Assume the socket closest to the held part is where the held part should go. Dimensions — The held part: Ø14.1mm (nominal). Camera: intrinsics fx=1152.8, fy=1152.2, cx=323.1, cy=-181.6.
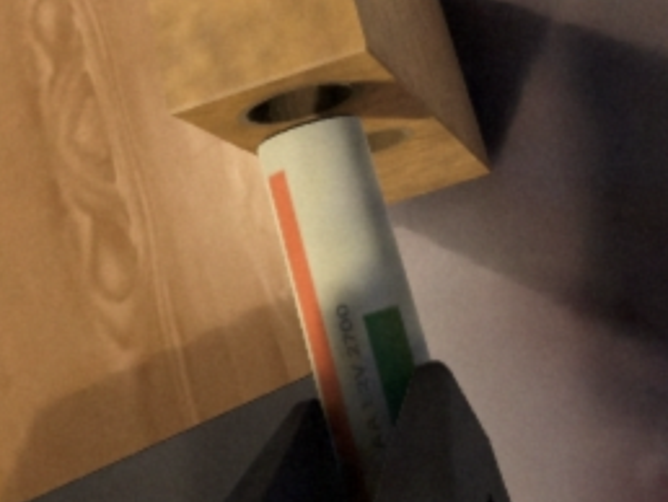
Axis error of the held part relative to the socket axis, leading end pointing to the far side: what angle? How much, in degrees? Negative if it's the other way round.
-3
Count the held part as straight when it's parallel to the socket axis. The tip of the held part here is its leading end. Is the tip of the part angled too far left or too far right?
Too far left
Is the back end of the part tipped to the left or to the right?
right
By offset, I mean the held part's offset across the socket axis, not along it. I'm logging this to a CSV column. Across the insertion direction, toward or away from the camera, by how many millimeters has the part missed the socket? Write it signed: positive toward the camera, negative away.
4
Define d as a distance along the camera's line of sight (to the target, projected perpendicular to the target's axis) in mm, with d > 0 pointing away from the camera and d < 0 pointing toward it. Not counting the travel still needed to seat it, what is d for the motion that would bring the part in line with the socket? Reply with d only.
4
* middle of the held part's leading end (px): (307, 129)
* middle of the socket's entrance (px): (300, 104)
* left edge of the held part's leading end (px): (256, 144)
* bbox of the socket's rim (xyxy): [246, 84, 353, 123]
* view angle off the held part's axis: 79°
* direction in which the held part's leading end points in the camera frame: [-0.27, -0.86, 0.43]
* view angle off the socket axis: 75°
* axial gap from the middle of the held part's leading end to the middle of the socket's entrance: 4 mm
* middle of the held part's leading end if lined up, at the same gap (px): (307, 136)
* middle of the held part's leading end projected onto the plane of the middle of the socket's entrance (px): (300, 96)
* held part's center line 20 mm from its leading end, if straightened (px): (345, 286)
